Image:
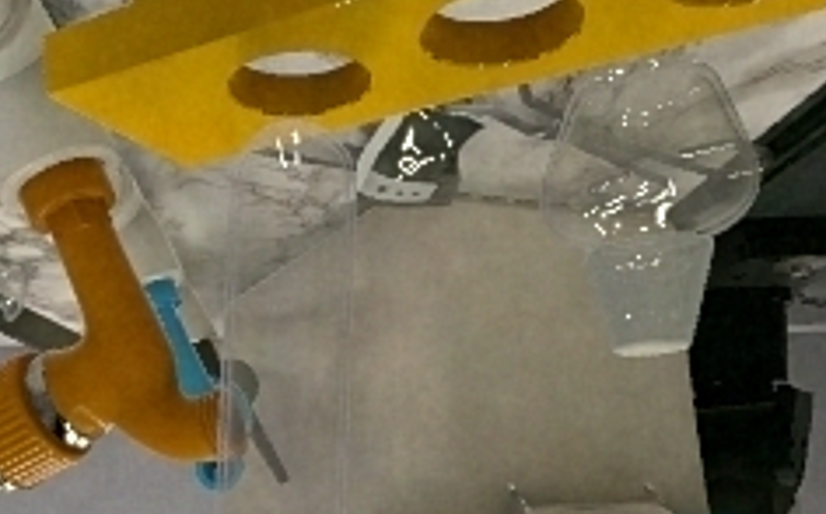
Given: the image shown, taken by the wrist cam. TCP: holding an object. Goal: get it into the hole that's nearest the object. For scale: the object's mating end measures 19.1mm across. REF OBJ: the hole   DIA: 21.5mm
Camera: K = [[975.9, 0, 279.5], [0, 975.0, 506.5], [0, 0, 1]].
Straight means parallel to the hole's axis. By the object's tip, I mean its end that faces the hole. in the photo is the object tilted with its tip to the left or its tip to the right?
right
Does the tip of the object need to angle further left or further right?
Further left
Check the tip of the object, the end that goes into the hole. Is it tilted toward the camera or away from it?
Away from it
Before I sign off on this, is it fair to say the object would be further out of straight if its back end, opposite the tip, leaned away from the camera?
No
